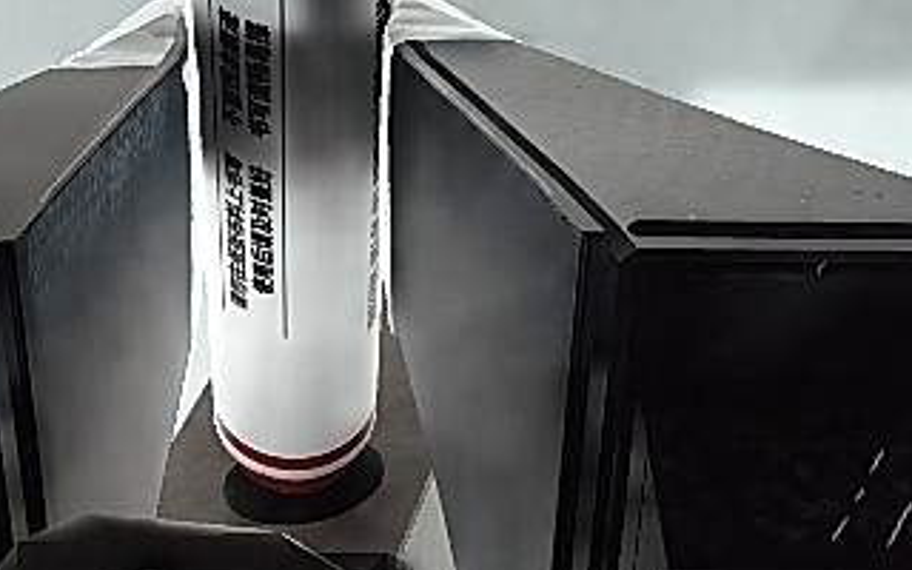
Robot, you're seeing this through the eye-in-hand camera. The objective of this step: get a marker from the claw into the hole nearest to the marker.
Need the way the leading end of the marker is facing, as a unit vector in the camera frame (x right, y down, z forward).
[0.03, 0.54, 0.84]
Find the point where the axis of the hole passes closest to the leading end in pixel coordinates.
[296, 443]
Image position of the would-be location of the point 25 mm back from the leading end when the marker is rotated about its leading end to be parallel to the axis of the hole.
[250, 217]
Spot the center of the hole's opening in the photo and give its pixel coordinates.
[303, 478]
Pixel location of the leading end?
[294, 444]
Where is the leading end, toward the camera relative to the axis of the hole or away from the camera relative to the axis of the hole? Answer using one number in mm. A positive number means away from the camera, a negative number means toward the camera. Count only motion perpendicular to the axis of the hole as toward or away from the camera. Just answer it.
0.0
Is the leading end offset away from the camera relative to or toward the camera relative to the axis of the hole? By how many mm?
0.0 mm
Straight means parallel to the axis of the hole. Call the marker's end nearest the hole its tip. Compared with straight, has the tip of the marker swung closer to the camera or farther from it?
farther
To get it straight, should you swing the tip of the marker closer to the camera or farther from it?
closer
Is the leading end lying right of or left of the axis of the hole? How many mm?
0.2 mm left
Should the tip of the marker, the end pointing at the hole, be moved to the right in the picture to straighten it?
Yes
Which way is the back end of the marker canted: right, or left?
It's canted right.
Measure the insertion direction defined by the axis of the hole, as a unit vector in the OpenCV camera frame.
[0.18, 0.86, 0.48]
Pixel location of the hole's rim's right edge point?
[383, 463]
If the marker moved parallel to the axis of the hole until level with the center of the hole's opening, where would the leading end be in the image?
[300, 478]
